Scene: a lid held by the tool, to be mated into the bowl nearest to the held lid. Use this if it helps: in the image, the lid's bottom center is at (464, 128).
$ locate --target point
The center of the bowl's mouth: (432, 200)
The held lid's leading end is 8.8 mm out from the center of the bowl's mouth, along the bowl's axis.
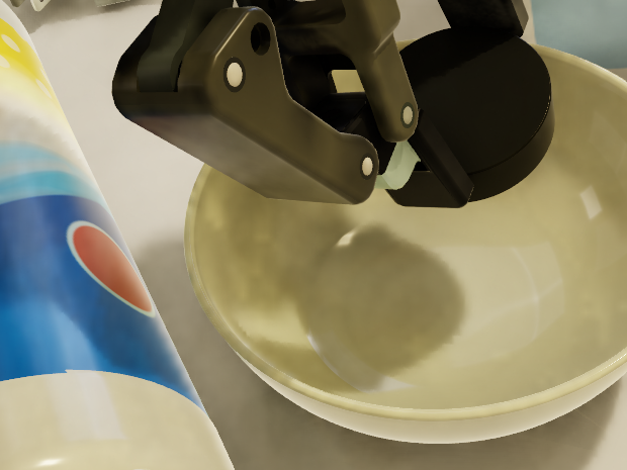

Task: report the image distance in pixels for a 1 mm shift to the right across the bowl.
3.7
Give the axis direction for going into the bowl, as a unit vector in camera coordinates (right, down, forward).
[0.18, 0.62, 0.76]
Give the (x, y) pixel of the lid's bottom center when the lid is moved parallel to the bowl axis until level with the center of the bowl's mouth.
(464, 150)
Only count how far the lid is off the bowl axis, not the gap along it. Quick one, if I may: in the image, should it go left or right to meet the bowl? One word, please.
left
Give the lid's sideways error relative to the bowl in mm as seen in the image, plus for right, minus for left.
+9.7 mm
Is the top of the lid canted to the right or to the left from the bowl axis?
left
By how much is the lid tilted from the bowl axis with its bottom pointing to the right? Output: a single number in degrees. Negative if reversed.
7
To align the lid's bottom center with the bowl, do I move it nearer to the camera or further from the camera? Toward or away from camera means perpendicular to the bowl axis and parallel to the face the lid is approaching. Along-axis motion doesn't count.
nearer
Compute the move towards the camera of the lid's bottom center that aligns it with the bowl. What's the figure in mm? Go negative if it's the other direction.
18.5
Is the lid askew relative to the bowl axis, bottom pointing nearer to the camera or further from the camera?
further
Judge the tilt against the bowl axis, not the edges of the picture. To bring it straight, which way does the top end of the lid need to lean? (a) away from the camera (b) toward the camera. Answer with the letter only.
a
